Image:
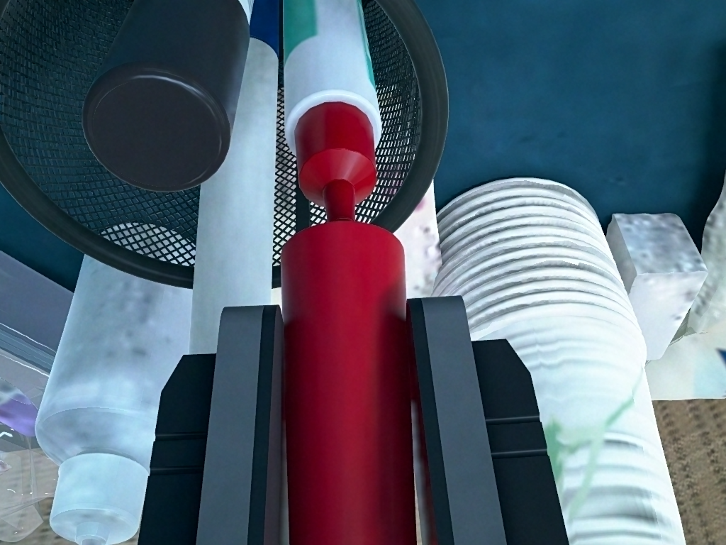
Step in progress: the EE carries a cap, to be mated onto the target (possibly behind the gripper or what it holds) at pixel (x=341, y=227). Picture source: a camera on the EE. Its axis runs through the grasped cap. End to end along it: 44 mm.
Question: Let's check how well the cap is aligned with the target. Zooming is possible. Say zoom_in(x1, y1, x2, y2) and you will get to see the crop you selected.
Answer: zoom_in(140, 160, 500, 520)
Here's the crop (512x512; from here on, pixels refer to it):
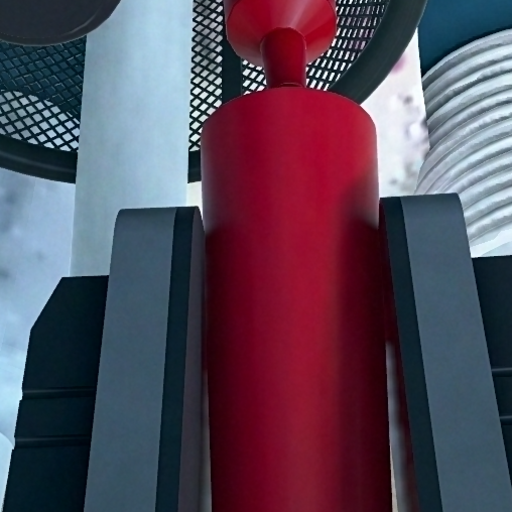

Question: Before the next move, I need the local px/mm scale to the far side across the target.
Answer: 7.1

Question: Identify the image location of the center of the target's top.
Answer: (287, 96)

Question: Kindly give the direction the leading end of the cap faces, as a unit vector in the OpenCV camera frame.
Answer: [-0.04, -0.85, 0.52]

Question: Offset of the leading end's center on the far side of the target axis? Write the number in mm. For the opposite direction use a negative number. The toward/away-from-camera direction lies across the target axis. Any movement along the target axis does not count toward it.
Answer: 0

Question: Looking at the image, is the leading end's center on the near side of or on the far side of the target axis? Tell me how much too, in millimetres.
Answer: 0 mm

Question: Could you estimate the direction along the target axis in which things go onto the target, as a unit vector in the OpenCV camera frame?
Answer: [-0.04, -0.73, 0.69]

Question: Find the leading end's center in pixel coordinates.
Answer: (288, 136)

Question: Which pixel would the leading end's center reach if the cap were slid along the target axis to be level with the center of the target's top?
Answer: (287, 97)

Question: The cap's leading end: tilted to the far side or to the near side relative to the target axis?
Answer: Near side

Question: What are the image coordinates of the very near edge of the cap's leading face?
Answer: (286, 85)

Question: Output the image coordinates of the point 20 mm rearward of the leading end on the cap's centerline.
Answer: (295, 322)

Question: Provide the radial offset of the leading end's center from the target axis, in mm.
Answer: 0 mm
